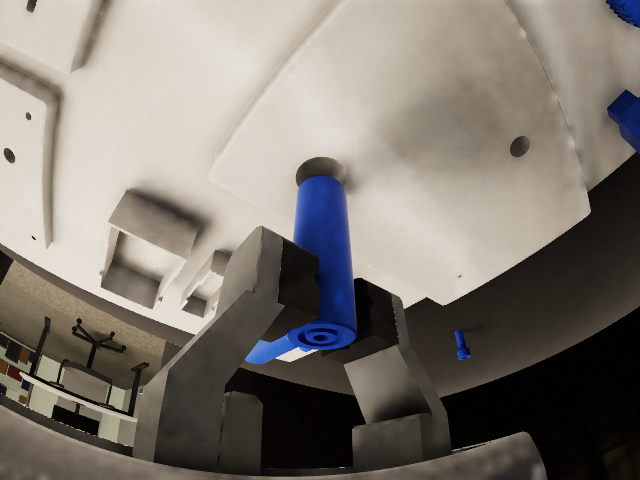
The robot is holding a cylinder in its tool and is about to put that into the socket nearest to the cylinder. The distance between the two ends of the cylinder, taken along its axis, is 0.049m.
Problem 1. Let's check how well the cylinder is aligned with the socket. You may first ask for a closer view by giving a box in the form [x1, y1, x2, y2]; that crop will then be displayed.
[180, 110, 450, 380]
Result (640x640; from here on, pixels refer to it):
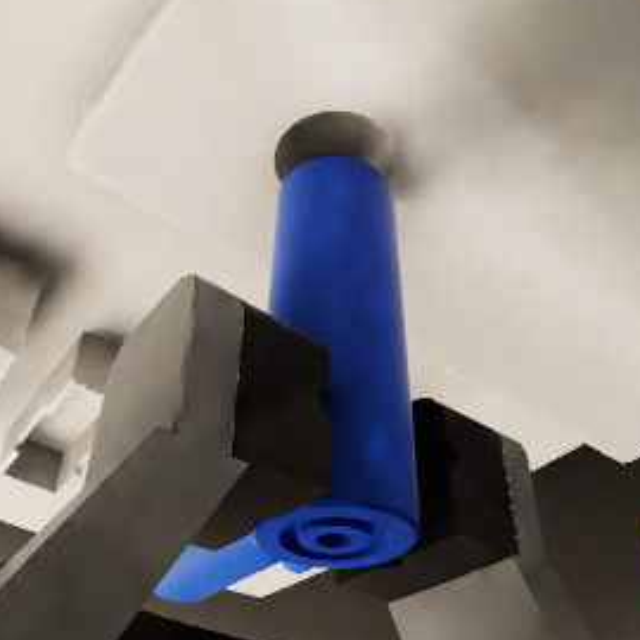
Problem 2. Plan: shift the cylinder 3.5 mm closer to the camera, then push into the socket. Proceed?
Yes. It's already straight, so go ahead.
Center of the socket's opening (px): (335, 162)
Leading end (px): (335, 201)
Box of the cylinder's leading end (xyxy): [277, 154, 393, 243]
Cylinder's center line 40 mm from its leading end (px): (335, 456)
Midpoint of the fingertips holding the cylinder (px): (332, 384)
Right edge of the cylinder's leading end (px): (394, 199)
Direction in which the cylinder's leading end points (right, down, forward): [0.01, -0.74, 0.67]
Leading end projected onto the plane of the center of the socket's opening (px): (334, 181)
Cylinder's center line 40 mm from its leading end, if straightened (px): (348, 457)
